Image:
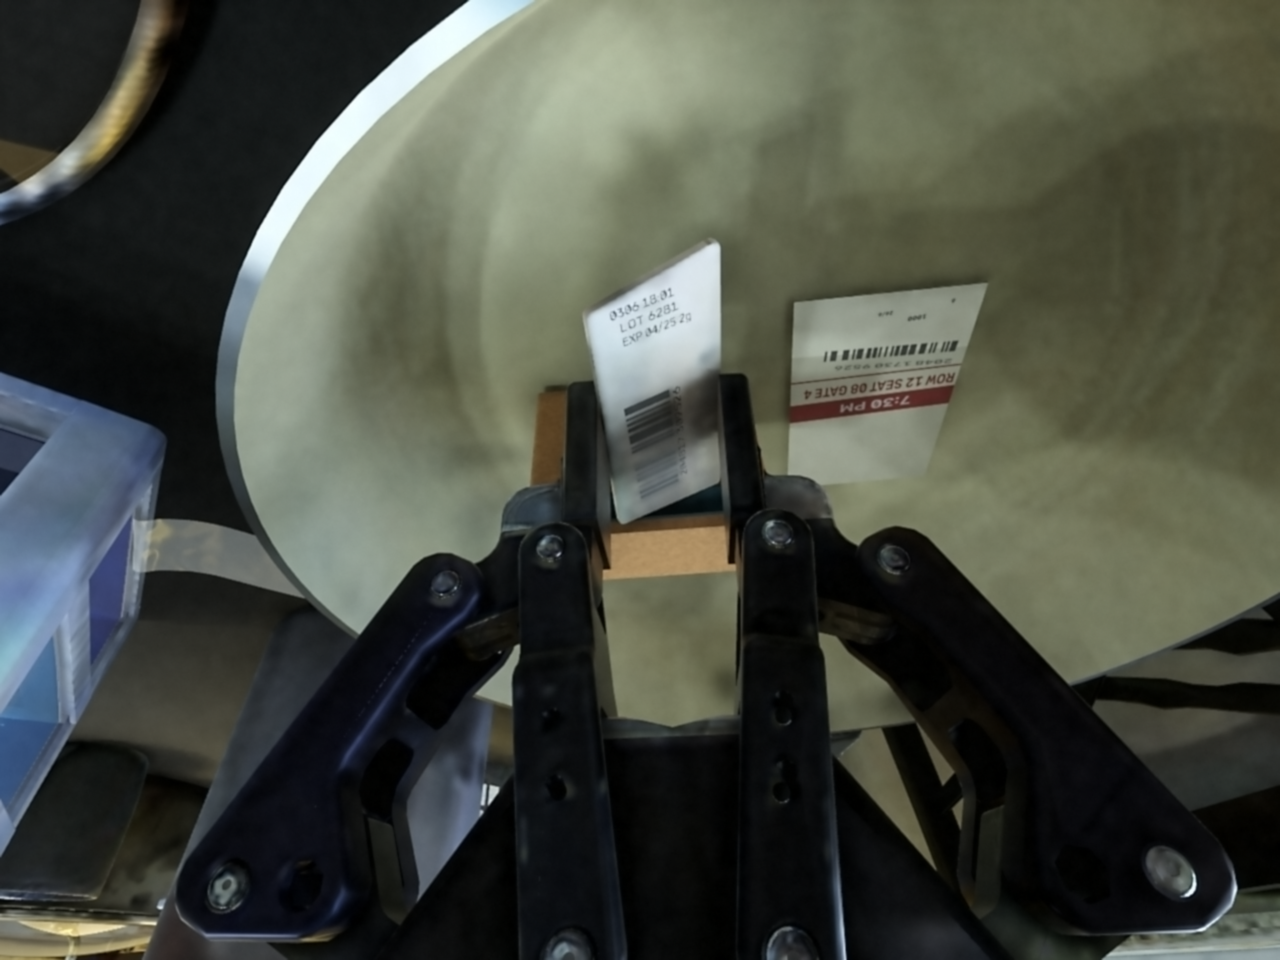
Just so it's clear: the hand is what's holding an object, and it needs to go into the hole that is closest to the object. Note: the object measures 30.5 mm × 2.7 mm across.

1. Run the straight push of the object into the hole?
No. Turn the object 24 degrees clockwise, as seen from its rear end. Then push it straight in.
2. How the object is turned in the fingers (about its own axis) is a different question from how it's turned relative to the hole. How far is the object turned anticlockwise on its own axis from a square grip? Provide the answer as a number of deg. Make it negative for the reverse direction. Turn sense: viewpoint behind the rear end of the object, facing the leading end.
+26
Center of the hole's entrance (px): (672, 502)
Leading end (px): (669, 500)
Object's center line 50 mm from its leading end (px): (662, 354)
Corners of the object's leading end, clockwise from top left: (617, 519), (715, 476), (720, 482), (621, 527)
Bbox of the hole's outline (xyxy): [605, 485, 741, 519]
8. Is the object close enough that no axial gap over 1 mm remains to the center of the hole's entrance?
Yes
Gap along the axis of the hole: 0.8 mm
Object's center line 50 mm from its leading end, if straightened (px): (665, 353)
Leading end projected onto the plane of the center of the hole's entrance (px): (670, 502)
